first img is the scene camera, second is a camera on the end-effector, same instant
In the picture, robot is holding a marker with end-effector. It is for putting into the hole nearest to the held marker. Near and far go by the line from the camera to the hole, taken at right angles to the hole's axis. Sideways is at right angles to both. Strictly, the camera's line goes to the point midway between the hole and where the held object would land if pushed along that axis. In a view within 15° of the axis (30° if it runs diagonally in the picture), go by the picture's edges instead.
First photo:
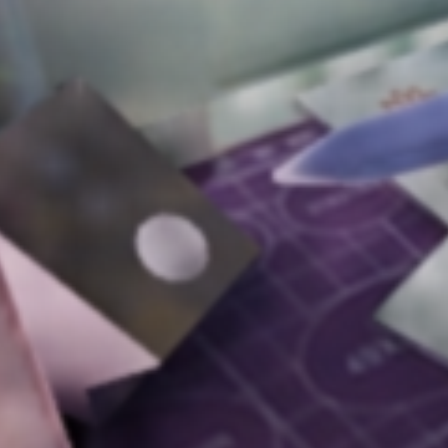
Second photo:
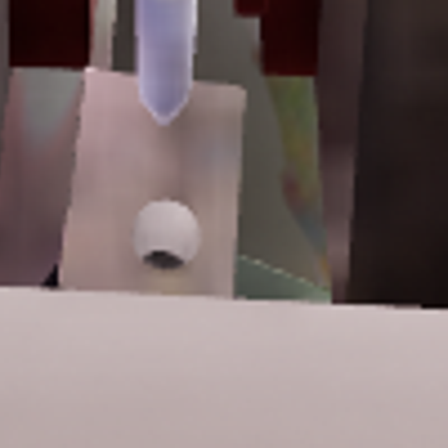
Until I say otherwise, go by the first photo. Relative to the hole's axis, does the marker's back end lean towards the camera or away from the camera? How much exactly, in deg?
away, 1 degree

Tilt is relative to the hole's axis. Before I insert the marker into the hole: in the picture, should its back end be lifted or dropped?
Lifted

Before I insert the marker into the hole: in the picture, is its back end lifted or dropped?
Dropped

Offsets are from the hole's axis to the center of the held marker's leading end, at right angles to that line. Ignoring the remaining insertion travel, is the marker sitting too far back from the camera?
No.

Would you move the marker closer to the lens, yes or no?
No

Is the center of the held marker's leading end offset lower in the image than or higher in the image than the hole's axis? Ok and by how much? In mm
higher, 2.3 mm

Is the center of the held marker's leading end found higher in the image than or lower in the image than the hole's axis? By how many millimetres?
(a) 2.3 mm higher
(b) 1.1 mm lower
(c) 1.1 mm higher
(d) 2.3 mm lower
a
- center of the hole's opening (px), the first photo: [173, 248]
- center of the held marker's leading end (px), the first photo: [278, 176]
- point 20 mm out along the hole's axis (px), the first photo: [242, 215]
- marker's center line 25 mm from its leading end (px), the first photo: [419, 136]
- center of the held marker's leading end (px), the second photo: [163, 120]
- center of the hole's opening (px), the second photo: [165, 234]
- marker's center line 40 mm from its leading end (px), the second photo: [166, 17]
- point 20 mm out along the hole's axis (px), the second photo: [170, 184]
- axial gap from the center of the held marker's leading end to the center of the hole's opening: 34.9 mm
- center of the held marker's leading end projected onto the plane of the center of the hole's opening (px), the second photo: [156, 214]
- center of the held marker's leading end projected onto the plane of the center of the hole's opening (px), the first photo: [149, 241]

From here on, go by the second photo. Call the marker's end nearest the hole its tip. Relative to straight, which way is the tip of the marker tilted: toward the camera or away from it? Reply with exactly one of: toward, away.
away

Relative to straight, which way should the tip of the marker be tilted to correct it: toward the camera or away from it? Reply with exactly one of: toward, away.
toward
